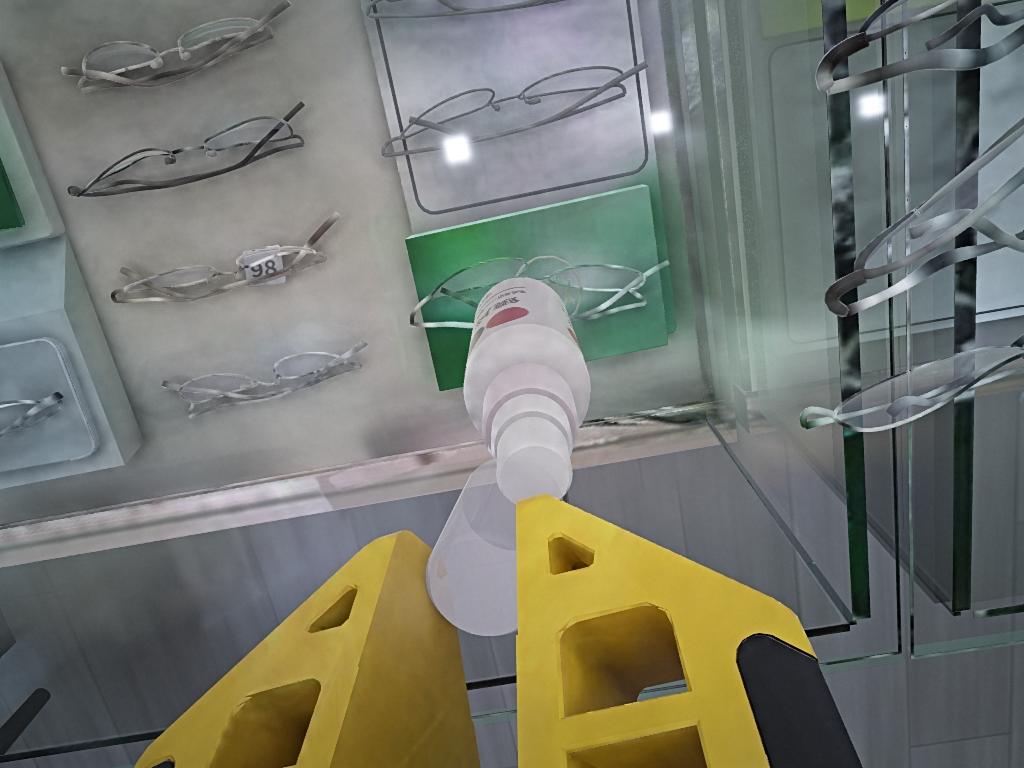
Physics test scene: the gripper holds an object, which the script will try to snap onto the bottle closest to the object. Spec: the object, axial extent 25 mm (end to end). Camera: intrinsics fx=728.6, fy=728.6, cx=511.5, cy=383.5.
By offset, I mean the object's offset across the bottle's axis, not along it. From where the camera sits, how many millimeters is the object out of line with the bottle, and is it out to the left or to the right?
3.6 mm, to the left
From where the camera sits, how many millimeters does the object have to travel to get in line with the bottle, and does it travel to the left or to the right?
3.6 mm, to the right
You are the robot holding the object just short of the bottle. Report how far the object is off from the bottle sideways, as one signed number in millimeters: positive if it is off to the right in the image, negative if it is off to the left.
-3.6 mm
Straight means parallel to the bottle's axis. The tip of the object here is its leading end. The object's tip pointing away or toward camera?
away
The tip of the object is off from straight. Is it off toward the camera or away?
away
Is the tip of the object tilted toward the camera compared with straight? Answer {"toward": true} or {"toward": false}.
{"toward": false}
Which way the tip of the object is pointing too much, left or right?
It points too much to the right.
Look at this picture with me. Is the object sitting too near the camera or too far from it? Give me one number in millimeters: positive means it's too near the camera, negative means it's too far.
-2.1 mm
